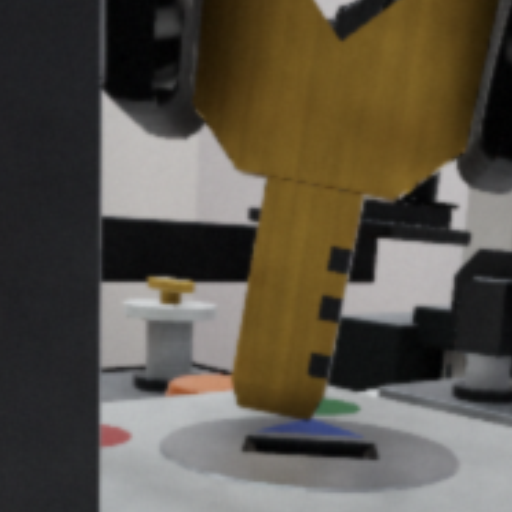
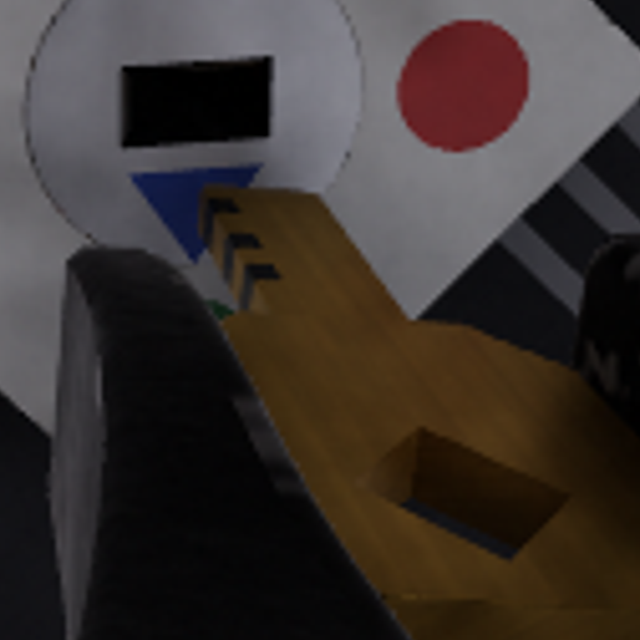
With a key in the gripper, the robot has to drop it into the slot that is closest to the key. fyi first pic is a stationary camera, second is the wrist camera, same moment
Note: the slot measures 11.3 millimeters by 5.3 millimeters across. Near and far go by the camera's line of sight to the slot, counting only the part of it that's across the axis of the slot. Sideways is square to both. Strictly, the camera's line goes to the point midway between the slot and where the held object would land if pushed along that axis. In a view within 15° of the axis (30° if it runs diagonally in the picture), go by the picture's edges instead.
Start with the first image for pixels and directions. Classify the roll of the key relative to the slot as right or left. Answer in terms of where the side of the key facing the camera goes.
left
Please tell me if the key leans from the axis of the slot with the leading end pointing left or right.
left
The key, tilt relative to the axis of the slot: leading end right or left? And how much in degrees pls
left, 7.3 deg
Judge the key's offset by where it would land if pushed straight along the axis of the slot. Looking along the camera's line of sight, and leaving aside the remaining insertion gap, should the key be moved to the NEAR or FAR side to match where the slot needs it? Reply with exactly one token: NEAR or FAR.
NEAR
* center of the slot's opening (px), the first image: [310, 447]
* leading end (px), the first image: [274, 413]
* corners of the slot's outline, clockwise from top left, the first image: [252, 437], [368, 444], [372, 458], [248, 450]
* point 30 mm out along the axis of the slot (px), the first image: [330, 132]
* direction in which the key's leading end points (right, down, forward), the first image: [-0.19, 0.96, 0.23]
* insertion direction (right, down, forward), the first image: [-0.06, 0.97, 0.25]
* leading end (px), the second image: [248, 196]
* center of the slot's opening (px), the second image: [196, 102]
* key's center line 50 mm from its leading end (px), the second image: [499, 595]
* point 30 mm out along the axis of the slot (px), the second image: [363, 265]
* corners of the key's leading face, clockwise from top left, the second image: [196, 177], [303, 183], [299, 216], [193, 210]
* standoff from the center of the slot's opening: 1.6 mm
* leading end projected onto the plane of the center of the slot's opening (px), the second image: [240, 188]
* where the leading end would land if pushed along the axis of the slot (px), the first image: [273, 427]
